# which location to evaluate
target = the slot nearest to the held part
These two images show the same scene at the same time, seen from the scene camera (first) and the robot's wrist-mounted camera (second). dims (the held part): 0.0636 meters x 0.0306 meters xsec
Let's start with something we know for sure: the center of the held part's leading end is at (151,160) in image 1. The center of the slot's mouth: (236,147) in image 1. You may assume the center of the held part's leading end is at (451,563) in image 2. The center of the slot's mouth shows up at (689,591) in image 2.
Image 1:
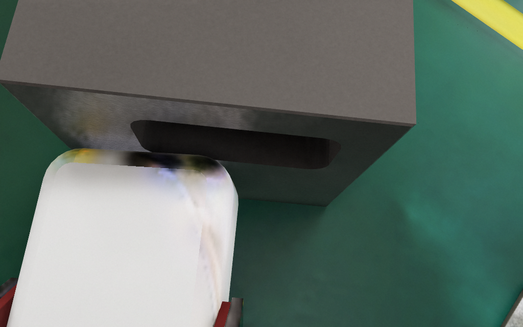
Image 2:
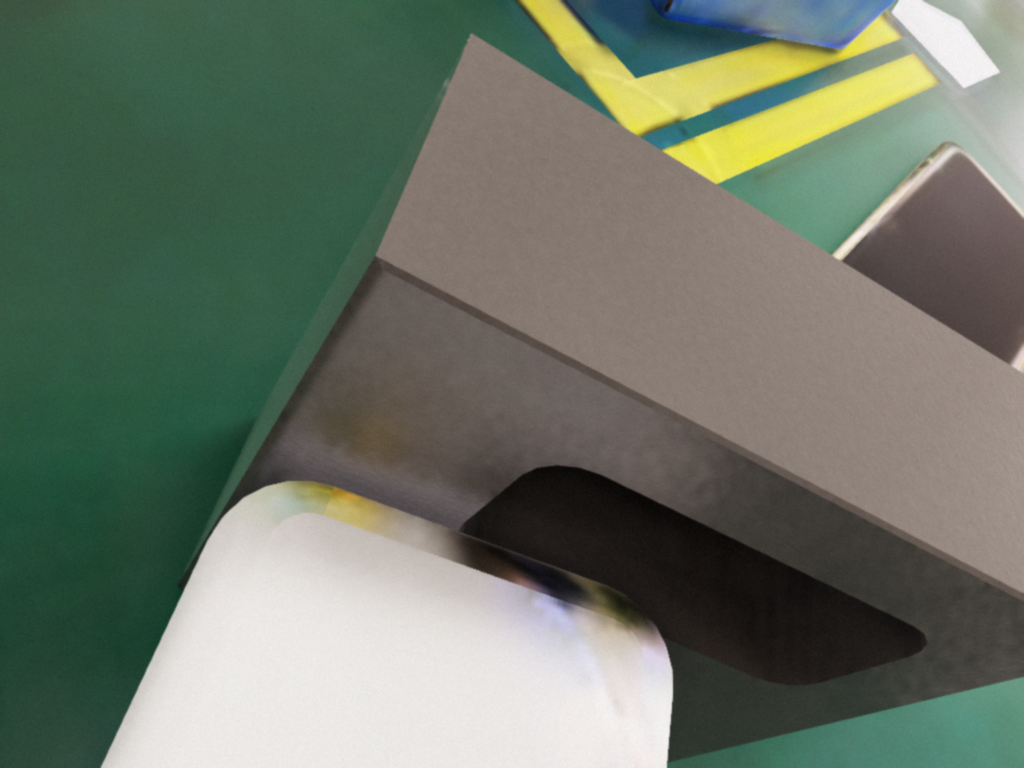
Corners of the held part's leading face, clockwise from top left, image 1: (65,144), (215,153), (226,174), (97,166)
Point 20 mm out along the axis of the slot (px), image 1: (230,207)
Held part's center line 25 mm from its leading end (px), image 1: (139,230)
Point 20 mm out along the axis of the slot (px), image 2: (678,734)
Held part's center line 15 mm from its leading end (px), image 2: (424,663)
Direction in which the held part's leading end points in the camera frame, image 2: [0.20, -0.77, 0.61]
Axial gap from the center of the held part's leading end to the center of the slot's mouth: 2.6 mm
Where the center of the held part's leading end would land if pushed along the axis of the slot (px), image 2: (455,548)
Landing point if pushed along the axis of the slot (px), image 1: (152,153)
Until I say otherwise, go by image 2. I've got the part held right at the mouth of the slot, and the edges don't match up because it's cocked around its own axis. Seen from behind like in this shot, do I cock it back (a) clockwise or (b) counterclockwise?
a
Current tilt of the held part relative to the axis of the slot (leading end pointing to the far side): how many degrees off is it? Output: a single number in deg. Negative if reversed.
0
